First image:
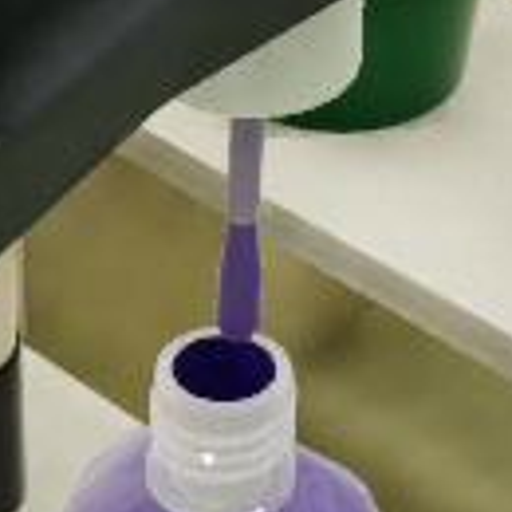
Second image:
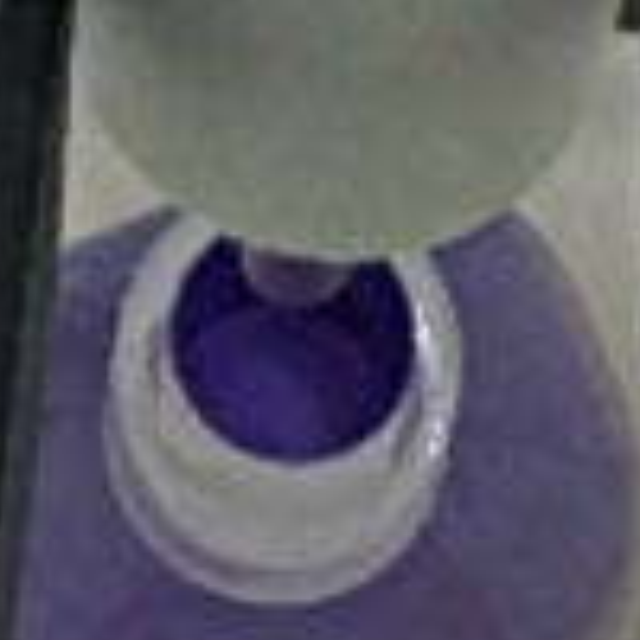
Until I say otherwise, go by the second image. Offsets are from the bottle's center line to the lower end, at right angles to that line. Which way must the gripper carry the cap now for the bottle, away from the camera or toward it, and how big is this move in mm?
Toward the camera, 1.7 mm.

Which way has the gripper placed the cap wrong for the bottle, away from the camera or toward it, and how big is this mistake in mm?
Away from the camera, 1.7 mm.
